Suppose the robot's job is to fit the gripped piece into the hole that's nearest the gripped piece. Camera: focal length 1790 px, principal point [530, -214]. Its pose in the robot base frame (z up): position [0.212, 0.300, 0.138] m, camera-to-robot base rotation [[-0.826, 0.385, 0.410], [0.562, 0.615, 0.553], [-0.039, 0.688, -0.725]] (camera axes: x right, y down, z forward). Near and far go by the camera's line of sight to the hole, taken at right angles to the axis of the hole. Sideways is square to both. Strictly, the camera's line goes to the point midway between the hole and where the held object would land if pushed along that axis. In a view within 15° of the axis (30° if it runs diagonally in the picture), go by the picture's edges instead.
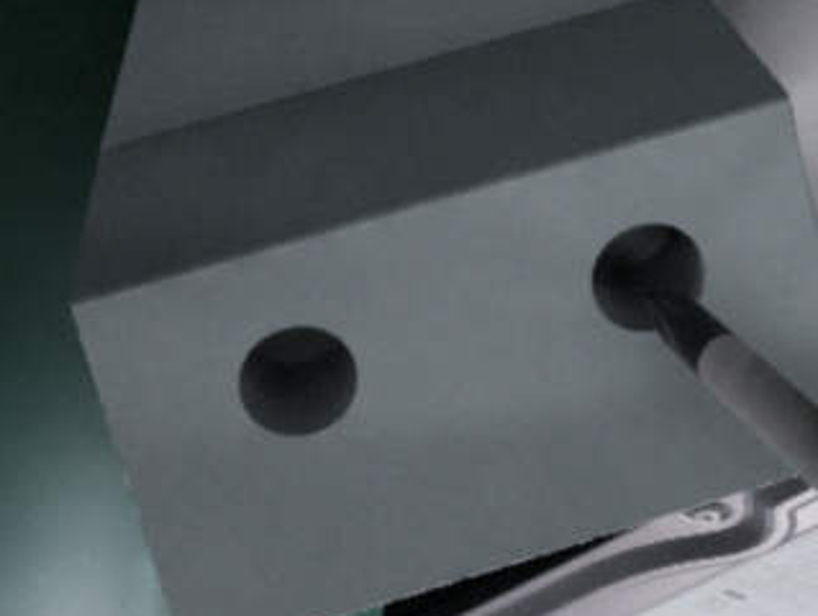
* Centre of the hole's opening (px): [648, 278]
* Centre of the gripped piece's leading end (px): [652, 295]
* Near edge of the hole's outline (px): [626, 229]
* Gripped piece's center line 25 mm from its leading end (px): [791, 421]
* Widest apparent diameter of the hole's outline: 116 px
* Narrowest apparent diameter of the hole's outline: 105 px
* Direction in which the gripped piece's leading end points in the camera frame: [-0.37, -0.13, 0.92]
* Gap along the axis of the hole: 2 mm
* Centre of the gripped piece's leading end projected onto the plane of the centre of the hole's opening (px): [646, 284]
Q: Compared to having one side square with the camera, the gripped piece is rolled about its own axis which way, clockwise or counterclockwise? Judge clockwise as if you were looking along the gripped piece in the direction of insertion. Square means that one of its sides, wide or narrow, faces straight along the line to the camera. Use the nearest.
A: Clockwise
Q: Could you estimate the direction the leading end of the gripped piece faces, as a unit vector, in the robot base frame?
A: [0.63, 0.22, -0.74]
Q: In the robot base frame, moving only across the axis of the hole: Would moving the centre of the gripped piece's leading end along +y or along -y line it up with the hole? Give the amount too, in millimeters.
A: 0 mm
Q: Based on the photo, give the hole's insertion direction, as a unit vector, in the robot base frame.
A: [0.45, 0.33, -0.83]
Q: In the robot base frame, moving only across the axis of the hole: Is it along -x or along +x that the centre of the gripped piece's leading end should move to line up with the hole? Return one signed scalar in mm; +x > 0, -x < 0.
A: 0
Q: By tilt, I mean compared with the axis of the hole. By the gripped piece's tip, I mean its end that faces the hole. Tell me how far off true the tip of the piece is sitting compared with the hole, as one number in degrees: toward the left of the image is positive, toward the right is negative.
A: 13.2°
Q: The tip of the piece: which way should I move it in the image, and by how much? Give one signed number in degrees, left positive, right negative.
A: -13.2°
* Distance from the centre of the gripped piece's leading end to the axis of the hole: 1 mm
